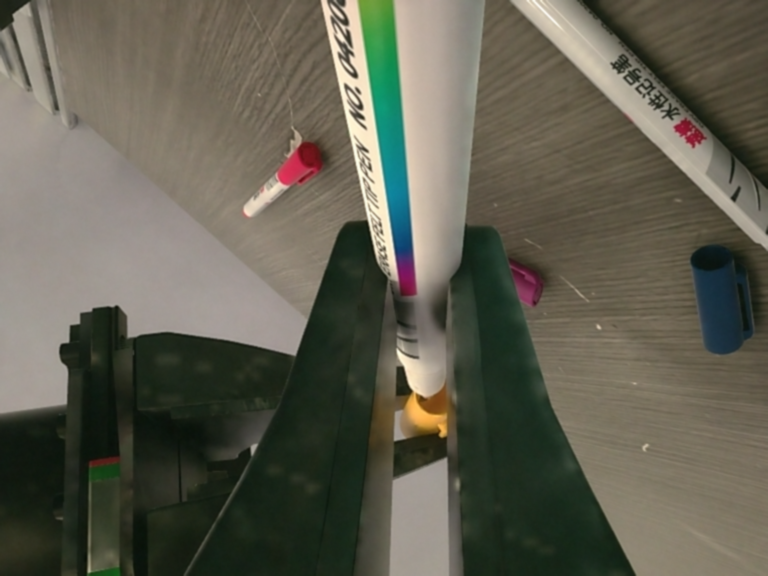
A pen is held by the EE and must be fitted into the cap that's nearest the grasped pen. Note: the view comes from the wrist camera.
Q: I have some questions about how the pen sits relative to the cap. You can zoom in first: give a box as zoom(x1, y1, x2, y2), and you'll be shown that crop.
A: zoom(380, 340, 480, 440)
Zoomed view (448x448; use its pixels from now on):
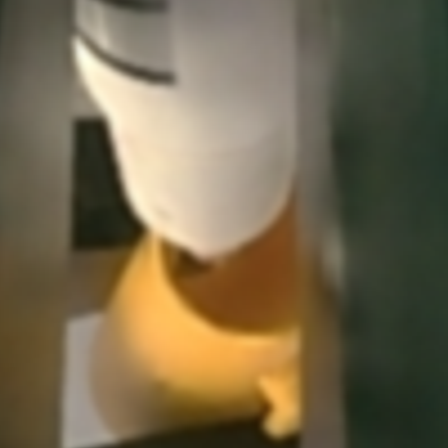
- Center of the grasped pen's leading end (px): (212,245)
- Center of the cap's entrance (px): (253,243)
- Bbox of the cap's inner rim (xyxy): [168, 160, 338, 329]
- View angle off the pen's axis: 13°
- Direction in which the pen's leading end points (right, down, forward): [0.08, 0.40, 0.91]
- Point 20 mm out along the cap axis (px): (310,149)
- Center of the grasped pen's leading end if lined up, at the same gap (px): (256,239)
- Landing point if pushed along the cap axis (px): (210,250)
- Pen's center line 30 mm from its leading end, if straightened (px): (295,90)
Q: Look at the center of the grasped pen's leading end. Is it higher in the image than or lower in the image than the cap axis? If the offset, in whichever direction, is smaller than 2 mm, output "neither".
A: neither
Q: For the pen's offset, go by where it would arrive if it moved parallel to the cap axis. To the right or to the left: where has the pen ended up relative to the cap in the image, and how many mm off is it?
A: To the left, 2.3 mm
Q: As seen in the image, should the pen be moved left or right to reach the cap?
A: Right
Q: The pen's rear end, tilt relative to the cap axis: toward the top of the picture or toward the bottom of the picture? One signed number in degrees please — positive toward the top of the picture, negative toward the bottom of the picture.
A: 1
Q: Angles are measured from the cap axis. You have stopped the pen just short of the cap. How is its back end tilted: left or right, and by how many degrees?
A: Left, 7°
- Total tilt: 7°
